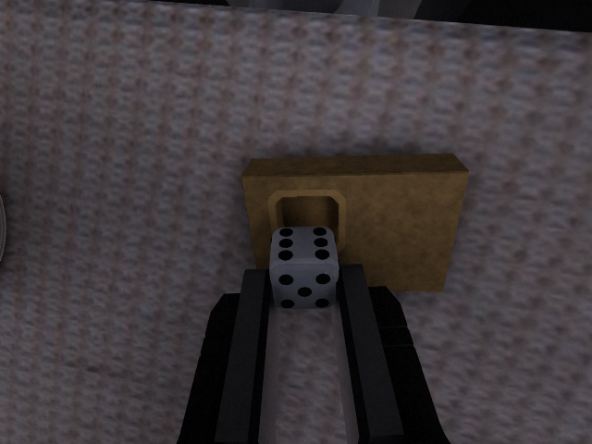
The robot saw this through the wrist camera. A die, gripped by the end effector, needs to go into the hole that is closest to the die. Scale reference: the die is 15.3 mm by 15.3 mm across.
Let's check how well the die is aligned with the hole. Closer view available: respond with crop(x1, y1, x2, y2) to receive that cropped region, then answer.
crop(250, 170, 400, 320)
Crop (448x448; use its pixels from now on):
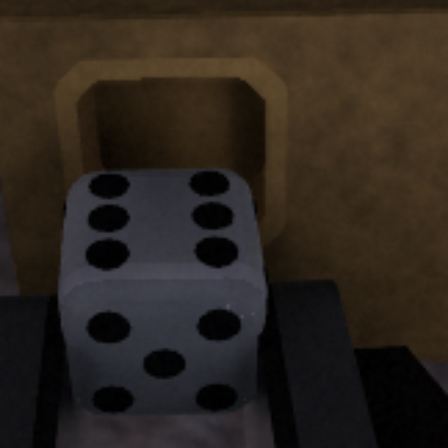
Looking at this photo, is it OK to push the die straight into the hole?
Not yet. Swing the die's back end 7° left and 5° to the near side, pivoting on its leading end. Turn it 3° counterclockwise, as seen from its back end. Then slide it straight in.
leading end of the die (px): x=159, y=226
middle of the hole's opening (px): x=172, y=160
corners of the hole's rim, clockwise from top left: x=73, y=79, x=265, y=77, x=265, y=235, x=90, y=234
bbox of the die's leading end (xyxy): [68, 156, 247, 289]
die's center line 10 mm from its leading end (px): x=162, y=311
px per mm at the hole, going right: 10.5
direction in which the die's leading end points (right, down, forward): [-0.01, -0.60, 0.80]
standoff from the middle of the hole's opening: 10.8 mm
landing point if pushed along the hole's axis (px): x=168, y=161
